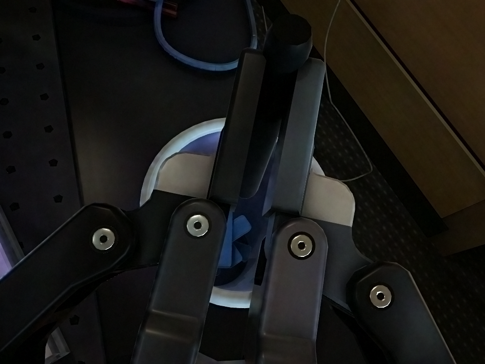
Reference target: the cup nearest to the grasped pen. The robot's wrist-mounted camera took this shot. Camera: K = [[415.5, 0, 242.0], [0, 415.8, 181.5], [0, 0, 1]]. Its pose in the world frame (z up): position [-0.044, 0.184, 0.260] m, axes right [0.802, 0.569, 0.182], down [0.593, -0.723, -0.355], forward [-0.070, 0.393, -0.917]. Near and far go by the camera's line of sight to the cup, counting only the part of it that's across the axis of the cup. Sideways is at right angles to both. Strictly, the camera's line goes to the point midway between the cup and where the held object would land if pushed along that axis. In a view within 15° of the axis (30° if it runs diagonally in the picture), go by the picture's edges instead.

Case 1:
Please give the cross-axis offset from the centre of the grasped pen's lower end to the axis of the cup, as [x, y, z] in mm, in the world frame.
[2.5, -3.1, 0.0]
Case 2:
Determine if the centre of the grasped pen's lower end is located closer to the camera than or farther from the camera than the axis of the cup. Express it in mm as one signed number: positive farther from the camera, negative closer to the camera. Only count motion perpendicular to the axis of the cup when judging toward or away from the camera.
3
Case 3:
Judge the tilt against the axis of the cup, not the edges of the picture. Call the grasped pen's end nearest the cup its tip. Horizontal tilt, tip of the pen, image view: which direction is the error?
Right
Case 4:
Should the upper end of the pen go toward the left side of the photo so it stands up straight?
No
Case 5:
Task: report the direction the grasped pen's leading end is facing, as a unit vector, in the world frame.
[0.08, 0.03, -1.00]
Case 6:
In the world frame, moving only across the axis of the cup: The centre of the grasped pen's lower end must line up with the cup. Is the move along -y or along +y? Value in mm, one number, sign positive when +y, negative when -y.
-3
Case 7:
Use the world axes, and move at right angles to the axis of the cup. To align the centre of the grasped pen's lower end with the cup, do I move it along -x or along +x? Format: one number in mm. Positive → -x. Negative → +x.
-3
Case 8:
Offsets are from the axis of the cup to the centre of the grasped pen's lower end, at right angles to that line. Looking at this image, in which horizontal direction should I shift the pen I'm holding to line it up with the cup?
To the right.
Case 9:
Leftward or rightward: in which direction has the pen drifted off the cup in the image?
Leftward
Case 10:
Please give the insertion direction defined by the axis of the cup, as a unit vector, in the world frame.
[0.00, 0.00, -1.00]
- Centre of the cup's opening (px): (242, 202)
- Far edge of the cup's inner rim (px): (280, 136)
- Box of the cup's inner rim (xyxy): [151, 124, 326, 294]
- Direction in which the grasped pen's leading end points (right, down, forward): [-0.10, 0.38, 0.92]
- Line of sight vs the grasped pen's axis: 22 degrees
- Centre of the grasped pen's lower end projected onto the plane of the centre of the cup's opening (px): (241, 194)
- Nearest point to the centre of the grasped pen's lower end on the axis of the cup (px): (245, 198)
